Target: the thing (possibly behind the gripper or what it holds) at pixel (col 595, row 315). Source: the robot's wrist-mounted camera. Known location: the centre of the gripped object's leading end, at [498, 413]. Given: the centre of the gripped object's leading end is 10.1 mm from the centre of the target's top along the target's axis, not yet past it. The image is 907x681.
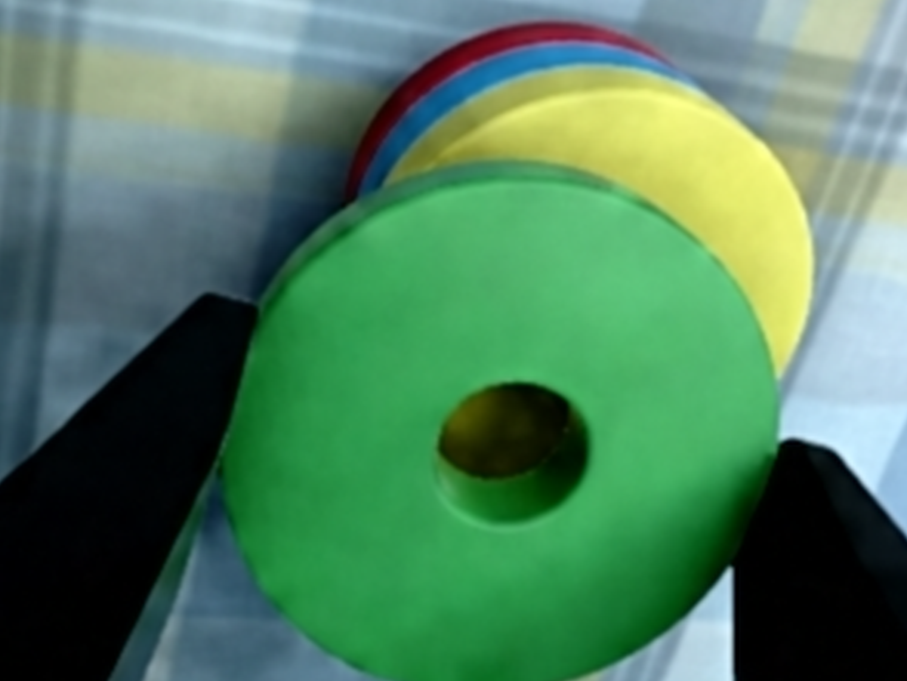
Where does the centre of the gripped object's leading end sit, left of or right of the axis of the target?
Left
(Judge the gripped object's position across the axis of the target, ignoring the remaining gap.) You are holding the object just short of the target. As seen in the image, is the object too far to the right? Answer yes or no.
No
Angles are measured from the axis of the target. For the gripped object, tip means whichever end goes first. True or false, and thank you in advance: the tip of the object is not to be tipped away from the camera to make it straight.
True
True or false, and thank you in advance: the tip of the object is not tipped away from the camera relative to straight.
False
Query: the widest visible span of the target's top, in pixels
471 px
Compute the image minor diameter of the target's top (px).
394 px
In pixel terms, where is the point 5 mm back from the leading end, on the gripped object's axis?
[507, 439]
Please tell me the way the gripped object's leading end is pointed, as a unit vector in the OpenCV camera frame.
[-0.17, -0.25, 0.95]
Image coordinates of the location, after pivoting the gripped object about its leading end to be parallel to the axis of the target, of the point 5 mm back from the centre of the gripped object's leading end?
[509, 449]
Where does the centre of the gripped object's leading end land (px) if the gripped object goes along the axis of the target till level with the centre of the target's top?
[479, 351]
